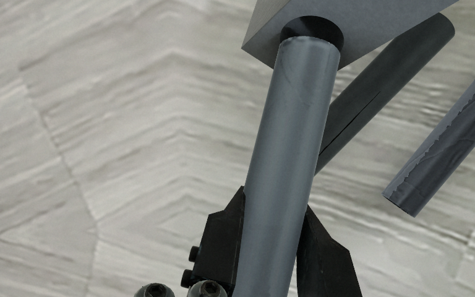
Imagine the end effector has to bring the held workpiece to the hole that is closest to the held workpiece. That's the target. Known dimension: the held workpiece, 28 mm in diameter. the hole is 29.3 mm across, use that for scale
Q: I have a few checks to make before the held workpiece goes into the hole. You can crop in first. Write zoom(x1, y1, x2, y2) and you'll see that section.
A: zoom(140, 0, 430, 290)
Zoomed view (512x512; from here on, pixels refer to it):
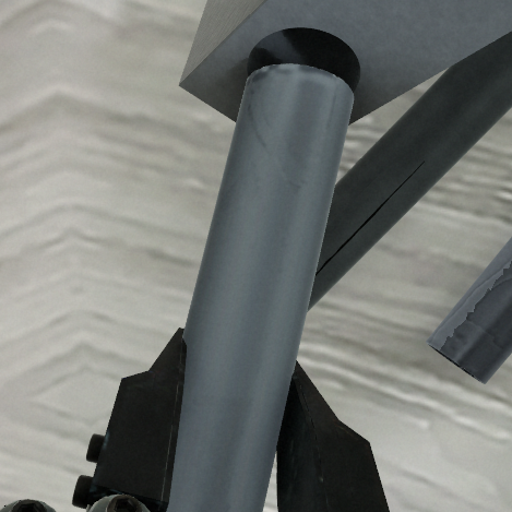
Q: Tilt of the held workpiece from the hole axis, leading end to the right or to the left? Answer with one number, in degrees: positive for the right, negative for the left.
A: 1
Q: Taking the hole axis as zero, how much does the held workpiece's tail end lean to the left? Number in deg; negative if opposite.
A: 1
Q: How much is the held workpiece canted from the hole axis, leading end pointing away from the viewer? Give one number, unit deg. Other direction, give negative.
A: -16
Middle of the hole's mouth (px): (302, 73)
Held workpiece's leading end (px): (299, 91)
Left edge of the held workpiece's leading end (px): (246, 82)
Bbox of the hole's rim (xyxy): [247, 27, 360, 111]
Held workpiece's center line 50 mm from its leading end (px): (255, 276)
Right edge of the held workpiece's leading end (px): (353, 101)
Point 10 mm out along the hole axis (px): (295, 102)
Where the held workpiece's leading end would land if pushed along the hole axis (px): (302, 77)
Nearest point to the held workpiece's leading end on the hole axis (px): (298, 87)
